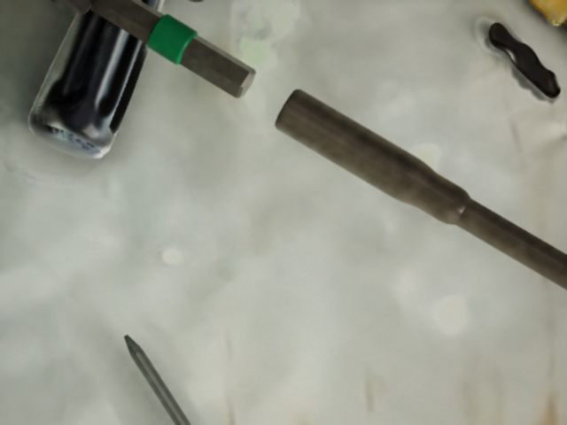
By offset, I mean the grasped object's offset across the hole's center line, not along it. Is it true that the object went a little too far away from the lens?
No
